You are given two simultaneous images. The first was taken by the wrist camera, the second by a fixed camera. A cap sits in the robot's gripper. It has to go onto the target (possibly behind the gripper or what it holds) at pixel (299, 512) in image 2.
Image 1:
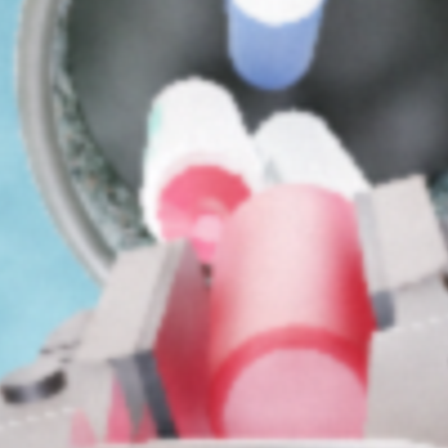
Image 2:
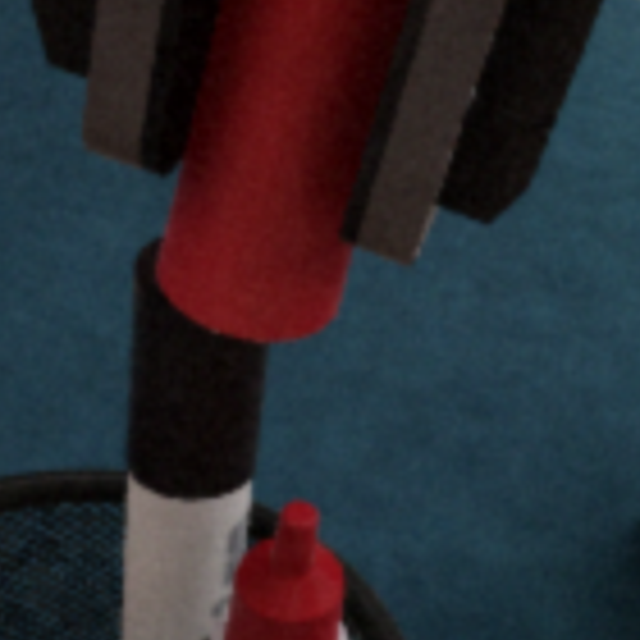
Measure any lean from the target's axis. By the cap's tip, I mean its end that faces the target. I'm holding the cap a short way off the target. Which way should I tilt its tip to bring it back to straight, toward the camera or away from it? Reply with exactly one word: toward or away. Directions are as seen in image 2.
away

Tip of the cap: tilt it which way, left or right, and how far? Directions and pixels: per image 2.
8.6° to the right

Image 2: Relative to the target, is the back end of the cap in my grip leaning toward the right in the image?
Yes

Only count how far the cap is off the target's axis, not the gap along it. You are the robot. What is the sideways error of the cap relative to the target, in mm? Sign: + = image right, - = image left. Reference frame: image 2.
-6.6 mm

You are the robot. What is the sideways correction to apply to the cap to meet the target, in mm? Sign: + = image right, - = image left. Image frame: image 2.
+6.6 mm

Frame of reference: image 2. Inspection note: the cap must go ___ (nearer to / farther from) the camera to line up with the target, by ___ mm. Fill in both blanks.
Nearer to, 3.9 mm
